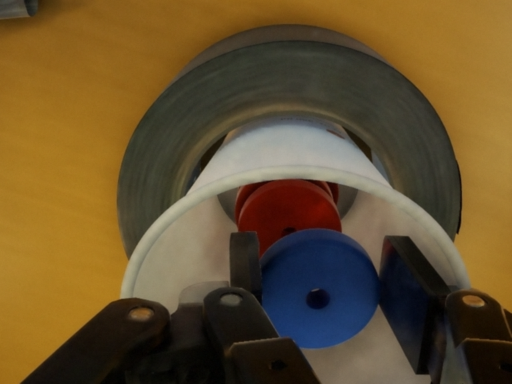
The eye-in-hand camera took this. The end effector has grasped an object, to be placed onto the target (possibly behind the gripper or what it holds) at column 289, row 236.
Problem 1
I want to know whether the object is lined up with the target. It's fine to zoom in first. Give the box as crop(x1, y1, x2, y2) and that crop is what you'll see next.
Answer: crop(230, 130, 460, 360)
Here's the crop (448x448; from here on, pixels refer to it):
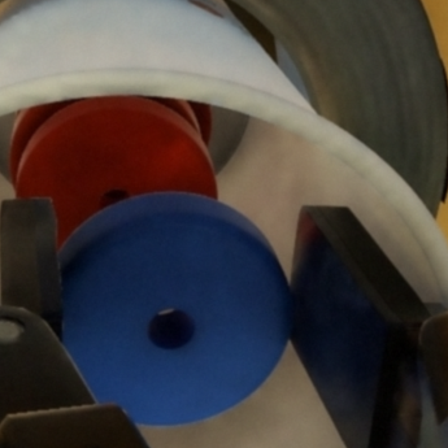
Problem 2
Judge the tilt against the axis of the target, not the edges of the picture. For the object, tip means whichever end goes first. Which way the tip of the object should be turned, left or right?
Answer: It should be turned to the right.
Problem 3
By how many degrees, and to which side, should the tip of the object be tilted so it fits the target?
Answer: 4° to the right
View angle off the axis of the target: 28°
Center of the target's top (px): [116, 206]
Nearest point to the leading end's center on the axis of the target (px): [122, 301]
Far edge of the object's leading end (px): [169, 391]
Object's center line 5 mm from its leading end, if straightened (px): [163, 312]
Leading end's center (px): [161, 294]
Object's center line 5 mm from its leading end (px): [166, 311]
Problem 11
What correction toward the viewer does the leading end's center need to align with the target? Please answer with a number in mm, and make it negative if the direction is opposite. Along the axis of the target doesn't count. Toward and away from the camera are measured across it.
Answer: -1
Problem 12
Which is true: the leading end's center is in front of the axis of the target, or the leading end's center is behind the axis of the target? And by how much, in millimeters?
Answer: 1 mm in front
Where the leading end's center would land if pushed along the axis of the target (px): [150, 199]
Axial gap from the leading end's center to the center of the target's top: 31 mm
